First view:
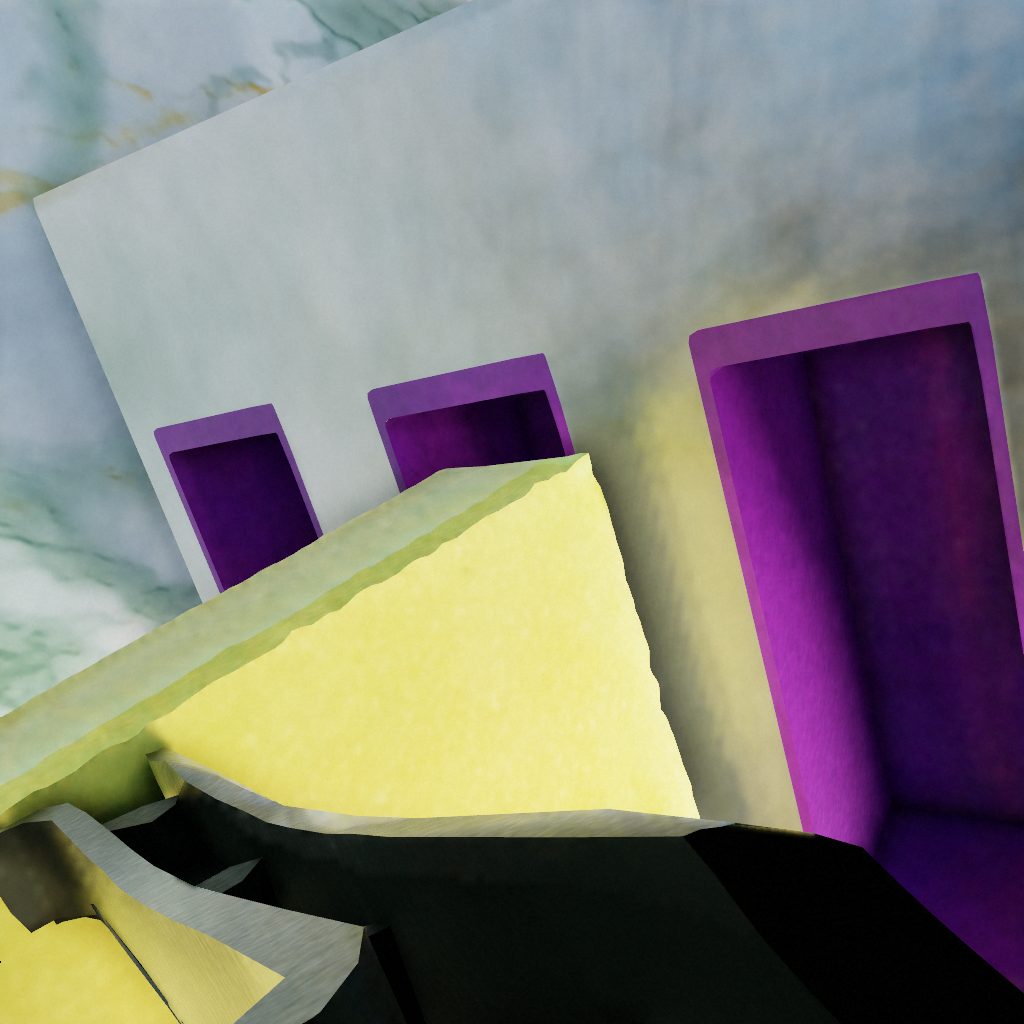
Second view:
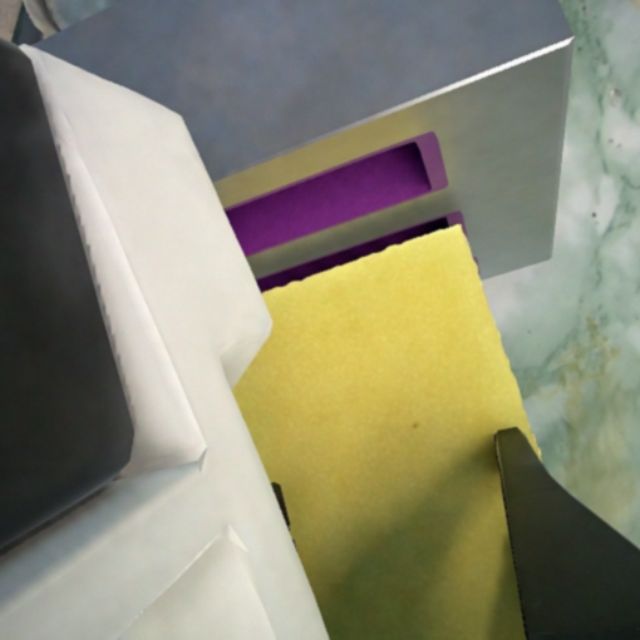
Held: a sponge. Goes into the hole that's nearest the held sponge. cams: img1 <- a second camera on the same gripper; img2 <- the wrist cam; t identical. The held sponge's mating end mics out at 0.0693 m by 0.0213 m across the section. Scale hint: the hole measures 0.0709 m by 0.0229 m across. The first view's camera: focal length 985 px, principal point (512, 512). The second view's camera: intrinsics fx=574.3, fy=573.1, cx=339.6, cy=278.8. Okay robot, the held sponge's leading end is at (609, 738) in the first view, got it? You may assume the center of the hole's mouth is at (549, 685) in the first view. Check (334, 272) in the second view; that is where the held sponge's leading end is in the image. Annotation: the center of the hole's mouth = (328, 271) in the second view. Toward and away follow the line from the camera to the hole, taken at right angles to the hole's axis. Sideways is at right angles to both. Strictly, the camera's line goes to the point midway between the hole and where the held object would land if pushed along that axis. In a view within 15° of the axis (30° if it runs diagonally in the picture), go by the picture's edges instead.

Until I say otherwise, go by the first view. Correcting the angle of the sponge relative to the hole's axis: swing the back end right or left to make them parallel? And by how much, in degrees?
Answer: Right, 8 deg

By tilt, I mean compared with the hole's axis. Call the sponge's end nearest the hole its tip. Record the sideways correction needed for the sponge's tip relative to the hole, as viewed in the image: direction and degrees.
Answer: Left, 8°

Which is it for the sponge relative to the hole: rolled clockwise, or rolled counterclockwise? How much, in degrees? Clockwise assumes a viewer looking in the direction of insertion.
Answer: Counterclockwise, 1 deg

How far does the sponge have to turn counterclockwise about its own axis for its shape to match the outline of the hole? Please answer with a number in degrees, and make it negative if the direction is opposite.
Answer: -1

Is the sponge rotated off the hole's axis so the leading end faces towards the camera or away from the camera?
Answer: Towards

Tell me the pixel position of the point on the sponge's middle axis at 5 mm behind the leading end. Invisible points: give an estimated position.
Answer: (582, 764)

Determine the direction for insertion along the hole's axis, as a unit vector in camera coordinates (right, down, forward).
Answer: [0.50, -0.41, 0.76]

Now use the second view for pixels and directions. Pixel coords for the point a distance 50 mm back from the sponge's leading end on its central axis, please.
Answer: (392, 463)

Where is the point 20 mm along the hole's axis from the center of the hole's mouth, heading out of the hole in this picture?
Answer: (344, 340)

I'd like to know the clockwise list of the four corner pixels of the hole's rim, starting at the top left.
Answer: (195, 300), (445, 216), (457, 244), (235, 315)

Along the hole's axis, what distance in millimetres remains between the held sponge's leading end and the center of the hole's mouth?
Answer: 4 mm

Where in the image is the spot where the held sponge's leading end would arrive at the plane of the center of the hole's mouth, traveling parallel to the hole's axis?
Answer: (331, 258)

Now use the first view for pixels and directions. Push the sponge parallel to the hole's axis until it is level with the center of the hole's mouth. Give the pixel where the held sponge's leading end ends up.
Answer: (624, 718)
